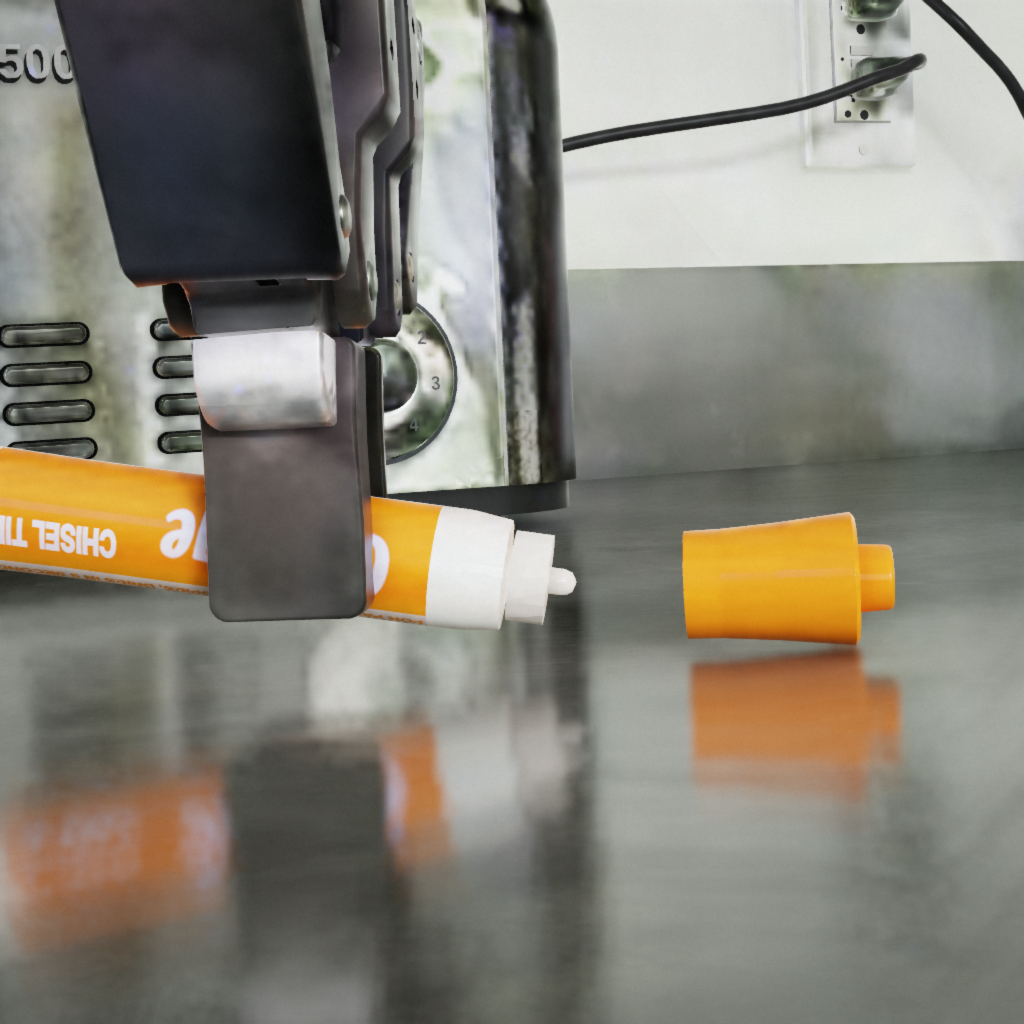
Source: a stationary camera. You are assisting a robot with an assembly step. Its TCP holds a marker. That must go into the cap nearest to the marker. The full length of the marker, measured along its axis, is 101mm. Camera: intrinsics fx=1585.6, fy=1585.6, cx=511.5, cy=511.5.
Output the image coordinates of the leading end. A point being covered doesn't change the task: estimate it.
(576, 583)
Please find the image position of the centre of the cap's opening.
(686, 584)
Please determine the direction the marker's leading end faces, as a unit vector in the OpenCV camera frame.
[0.99, 0.13, -0.06]
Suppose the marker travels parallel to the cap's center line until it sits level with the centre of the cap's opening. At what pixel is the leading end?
(683, 579)
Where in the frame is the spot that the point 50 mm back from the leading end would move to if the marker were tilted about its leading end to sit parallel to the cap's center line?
(235, 597)
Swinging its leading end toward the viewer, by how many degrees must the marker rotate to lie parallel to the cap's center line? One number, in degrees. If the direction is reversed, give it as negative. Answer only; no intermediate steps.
6
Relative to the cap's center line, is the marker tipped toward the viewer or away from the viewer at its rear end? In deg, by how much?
Toward, 6 degrees
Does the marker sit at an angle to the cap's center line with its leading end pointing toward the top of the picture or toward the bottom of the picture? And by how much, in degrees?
Down, 10 degrees
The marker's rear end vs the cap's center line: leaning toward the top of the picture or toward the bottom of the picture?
Up
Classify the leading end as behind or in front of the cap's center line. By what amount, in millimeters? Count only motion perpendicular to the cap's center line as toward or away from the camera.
Can't tell exactly from this view: somewhere between 11 mm in front and 0 mm. A closer look or another angle would help.
